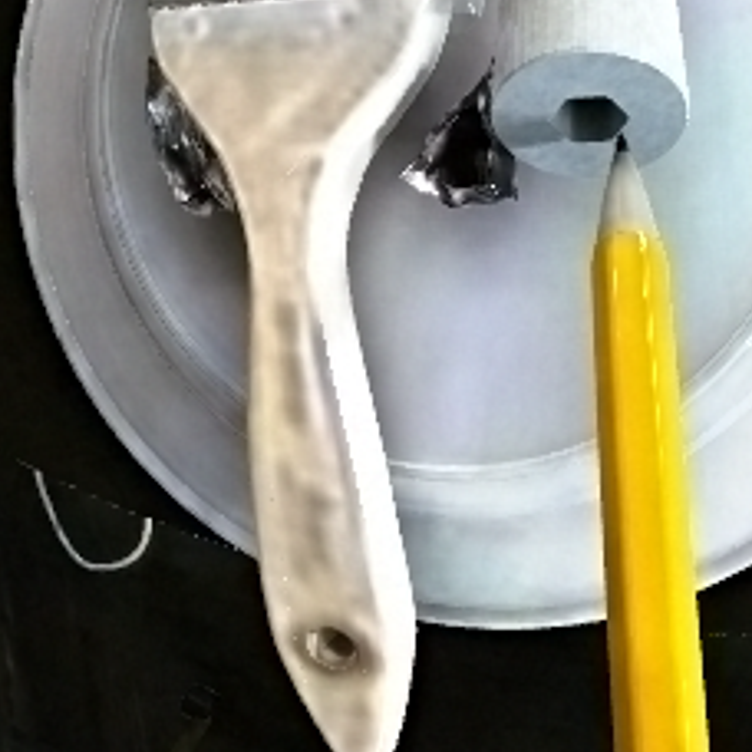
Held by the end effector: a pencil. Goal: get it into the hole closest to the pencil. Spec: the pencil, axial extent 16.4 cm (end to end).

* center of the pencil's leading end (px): (620, 134)
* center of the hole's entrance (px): (589, 120)
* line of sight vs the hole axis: 50°
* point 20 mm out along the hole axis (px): (593, 283)
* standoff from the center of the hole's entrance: 0.9 mm
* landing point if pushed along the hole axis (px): (620, 128)
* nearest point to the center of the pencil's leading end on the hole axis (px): (589, 126)
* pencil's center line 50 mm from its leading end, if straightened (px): (647, 614)
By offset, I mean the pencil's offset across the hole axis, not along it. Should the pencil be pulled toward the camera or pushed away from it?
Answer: pulled
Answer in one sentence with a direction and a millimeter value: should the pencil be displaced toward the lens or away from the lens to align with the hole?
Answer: It should be displaced 1.6 mm toward the lens.
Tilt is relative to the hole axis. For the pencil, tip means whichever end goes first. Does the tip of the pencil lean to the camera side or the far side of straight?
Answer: It leans to the camera side, by 6°.
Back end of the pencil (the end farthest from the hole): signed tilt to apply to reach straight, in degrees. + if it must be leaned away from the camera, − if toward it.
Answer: -6°
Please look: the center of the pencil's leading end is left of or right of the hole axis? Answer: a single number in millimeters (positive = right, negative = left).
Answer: +3.3
